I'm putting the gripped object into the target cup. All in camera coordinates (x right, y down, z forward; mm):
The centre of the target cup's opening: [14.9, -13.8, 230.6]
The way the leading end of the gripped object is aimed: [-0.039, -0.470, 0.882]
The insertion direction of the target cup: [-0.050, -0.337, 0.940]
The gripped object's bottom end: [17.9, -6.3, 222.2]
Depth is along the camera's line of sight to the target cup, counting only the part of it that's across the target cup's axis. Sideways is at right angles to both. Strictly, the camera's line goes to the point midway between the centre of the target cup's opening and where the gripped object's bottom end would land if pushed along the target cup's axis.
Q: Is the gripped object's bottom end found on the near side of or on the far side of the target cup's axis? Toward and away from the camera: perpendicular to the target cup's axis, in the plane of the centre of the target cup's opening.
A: far side
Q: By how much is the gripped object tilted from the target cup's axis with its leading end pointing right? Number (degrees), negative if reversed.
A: 4
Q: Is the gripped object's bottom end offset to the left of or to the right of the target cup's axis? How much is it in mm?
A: 1 mm right
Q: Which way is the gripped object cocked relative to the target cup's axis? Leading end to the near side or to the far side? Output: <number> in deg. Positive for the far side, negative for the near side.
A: -8
